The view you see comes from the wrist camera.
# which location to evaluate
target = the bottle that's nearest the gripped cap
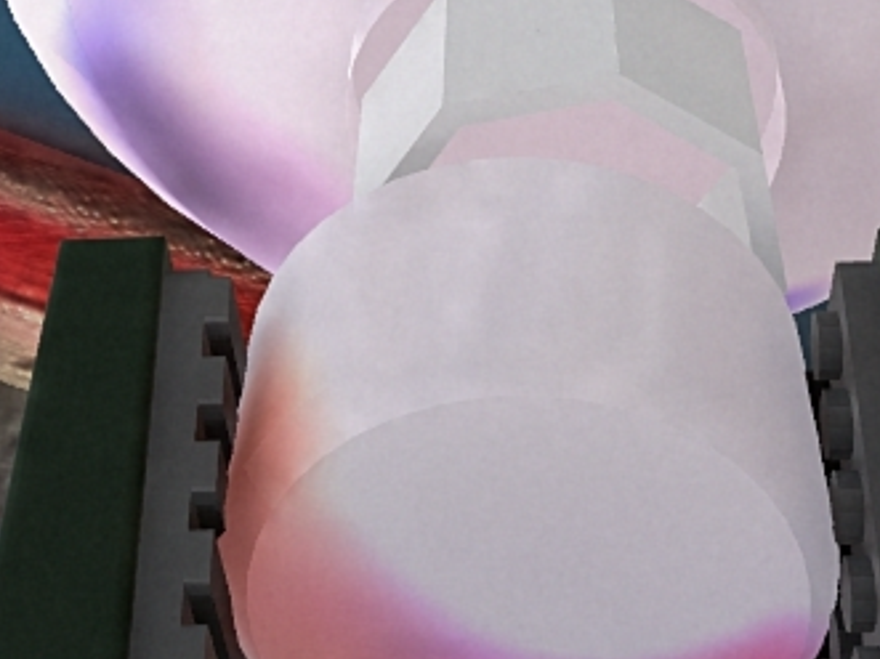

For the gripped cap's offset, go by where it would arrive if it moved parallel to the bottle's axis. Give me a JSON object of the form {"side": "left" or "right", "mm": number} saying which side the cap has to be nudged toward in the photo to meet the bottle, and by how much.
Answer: {"side": "right", "mm": 2}

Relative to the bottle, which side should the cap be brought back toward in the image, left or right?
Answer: Right

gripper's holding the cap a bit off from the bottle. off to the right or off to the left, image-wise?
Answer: to the left

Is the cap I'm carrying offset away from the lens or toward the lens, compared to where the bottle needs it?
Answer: It's offset away from the lens.

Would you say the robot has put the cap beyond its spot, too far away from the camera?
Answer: Yes

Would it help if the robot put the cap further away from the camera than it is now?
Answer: No

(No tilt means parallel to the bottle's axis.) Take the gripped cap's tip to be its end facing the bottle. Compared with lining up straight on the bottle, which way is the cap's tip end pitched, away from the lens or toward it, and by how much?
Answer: Away from the lens, 2°

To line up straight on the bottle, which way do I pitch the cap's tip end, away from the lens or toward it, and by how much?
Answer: Toward the lens, 2°
